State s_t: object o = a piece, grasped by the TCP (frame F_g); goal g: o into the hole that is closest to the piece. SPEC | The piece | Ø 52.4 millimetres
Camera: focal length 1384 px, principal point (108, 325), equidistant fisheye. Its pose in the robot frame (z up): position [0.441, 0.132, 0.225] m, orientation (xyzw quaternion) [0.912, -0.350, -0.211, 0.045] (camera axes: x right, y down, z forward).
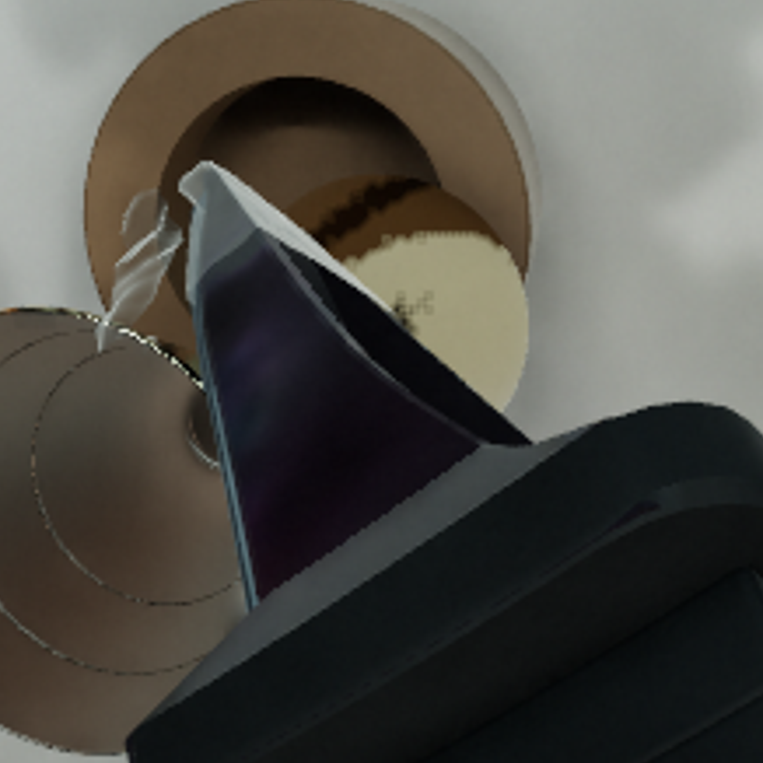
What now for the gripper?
Swing the piece's rear end 4 degrees right and 4 degrees down in the image, pivoting on its leading end. Move the piece 1.6 cm left and 1.6 cm up in the image. Then push it straight in.
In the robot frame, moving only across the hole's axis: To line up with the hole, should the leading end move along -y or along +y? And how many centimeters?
+y, 2.2 cm
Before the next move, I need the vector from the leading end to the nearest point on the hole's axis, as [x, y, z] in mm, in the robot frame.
[-0.4, 22.3, 0.0]
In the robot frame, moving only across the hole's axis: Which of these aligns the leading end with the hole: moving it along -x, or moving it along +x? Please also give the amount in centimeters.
0.0 cm
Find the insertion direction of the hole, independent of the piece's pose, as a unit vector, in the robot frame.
[0.00, 0.00, -1.00]
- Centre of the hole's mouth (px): (298, 226)
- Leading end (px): (380, 324)
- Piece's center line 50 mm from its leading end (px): (295, 381)
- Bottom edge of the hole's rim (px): (293, 372)
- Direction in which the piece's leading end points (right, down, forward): [0.42, -0.16, 0.89]
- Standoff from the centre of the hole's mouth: 0.3 cm
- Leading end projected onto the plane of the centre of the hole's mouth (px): (383, 320)
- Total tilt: 6 degrees
